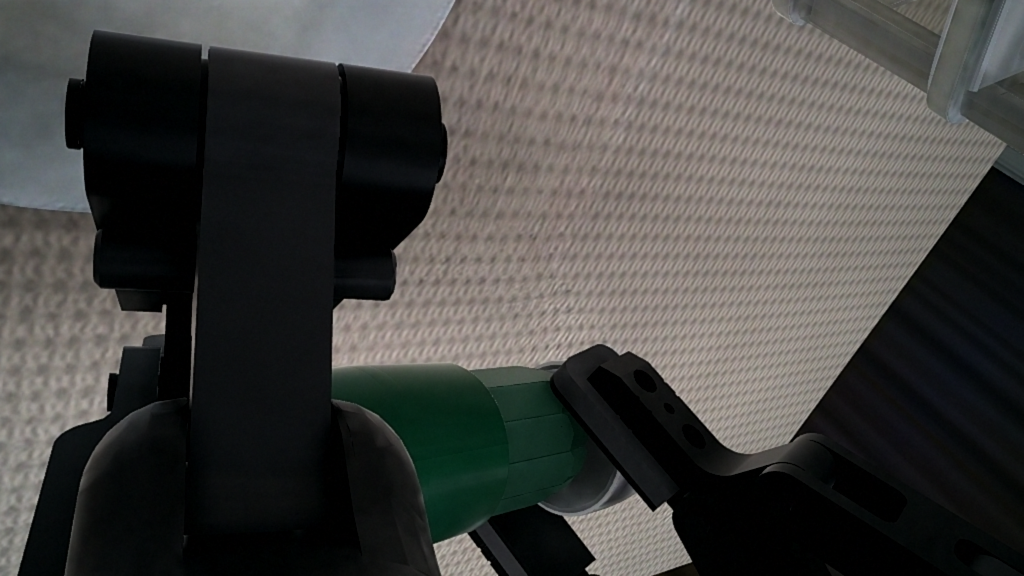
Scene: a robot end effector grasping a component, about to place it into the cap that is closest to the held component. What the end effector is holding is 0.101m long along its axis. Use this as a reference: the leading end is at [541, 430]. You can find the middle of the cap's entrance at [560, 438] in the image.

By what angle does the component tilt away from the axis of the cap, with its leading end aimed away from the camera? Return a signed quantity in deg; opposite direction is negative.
0
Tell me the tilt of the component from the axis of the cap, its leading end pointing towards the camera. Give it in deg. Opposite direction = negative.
0
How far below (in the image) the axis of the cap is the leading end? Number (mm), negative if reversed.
-2.8
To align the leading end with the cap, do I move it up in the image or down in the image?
Down
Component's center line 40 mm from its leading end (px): [417, 452]
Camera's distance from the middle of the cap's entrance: 22.4 cm
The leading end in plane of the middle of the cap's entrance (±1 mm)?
No
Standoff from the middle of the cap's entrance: 6.5 mm
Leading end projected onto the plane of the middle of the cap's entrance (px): [558, 427]
